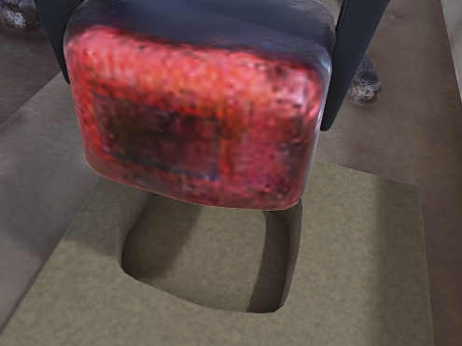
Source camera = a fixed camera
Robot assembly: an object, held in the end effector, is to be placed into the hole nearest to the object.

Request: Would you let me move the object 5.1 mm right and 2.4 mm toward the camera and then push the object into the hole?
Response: No. Tilt the object's back end 4.4 deg right and 9.0 deg toward the camera, pivoting on its bottom. Then make that move, and slide it straight in.
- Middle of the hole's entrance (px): [215, 223]
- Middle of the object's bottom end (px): [210, 139]
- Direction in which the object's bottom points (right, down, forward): [-0.08, 0.77, 0.63]
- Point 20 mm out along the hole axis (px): [221, 187]
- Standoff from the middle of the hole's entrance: 37.7 mm
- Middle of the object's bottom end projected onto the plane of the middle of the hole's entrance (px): [201, 216]
